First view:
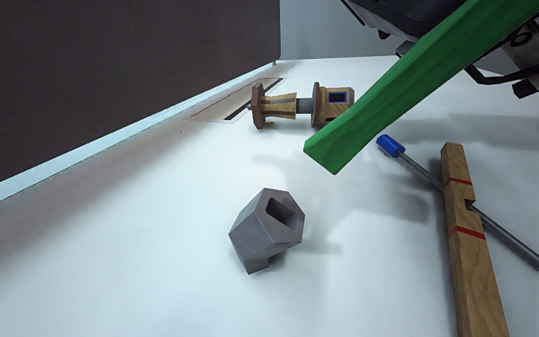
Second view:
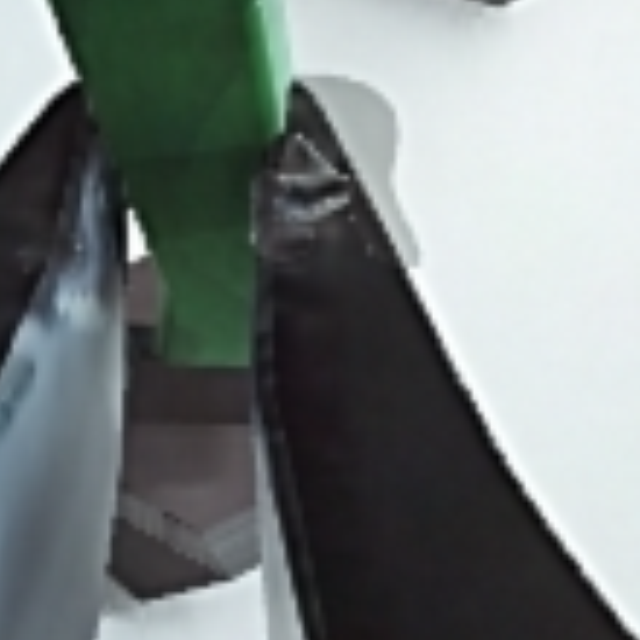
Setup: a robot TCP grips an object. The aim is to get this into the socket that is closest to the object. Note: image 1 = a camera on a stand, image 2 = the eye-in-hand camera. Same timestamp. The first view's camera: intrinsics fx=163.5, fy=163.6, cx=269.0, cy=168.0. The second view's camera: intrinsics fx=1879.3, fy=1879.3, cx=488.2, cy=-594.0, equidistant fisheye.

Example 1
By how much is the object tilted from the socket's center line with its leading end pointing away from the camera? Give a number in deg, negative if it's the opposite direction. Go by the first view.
-1
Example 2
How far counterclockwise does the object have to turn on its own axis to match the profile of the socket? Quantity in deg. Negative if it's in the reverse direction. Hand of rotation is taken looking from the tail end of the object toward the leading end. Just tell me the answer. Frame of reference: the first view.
1
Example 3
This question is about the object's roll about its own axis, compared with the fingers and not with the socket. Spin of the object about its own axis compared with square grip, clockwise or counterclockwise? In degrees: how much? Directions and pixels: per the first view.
clockwise, 1°
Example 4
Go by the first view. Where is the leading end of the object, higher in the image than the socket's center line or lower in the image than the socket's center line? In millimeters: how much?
higher, 8 mm
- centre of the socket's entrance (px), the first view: (282, 213)
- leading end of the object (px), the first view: (318, 159)
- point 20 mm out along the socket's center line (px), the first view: (309, 193)
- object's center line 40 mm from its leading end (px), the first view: (446, 48)
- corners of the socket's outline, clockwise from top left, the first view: (270, 196), (297, 214), (294, 231), (264, 211)
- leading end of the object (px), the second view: (259, 320)
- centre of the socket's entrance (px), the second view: (204, 374)
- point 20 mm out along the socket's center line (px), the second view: (182, 317)
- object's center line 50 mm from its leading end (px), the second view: (192, 78)
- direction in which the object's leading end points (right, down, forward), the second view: [-0.03, 0.68, 0.73]
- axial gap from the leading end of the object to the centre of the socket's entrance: 33 mm
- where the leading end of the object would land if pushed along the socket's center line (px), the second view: (284, 414)
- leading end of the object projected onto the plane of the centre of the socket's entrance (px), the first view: (272, 199)
